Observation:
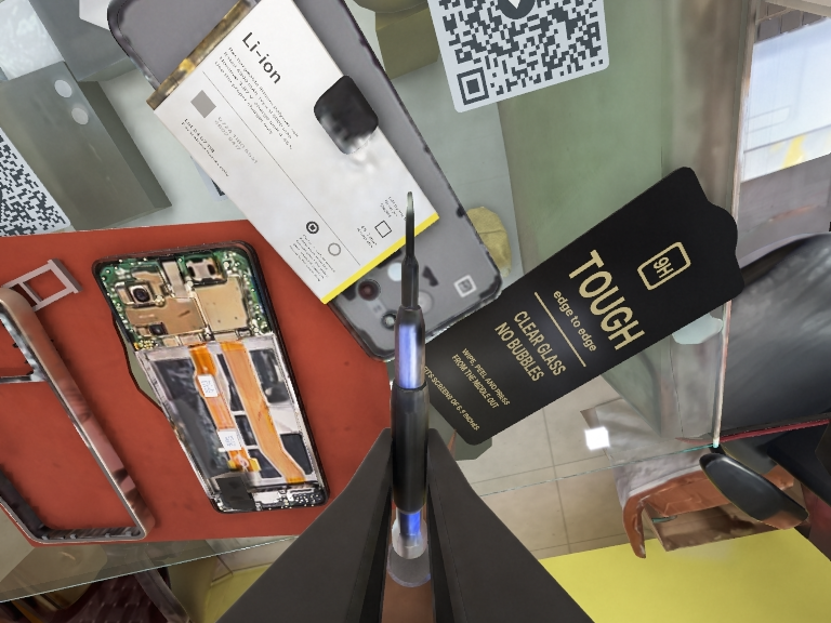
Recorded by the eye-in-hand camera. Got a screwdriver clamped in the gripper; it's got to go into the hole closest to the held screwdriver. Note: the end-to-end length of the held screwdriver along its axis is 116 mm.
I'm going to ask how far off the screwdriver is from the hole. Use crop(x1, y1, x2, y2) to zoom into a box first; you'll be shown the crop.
crop(270, 413, 480, 623)
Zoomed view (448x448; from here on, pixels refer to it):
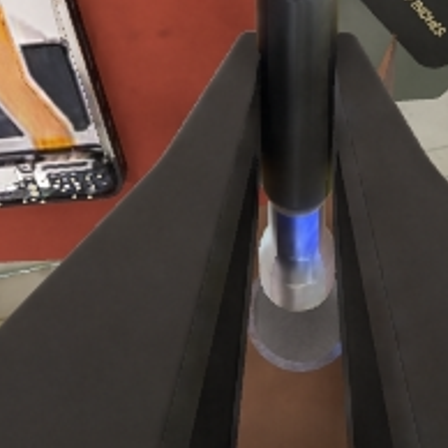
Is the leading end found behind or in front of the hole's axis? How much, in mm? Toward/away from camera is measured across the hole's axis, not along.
in front, 1.8 mm
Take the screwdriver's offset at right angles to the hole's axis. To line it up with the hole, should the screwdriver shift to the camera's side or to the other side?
the other side
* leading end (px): (297, 273)
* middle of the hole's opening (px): (300, 309)
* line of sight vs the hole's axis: 30°
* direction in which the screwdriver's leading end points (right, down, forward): [0.00, 0.92, 0.39]
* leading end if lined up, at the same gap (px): (300, 262)
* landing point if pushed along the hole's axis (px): (297, 320)
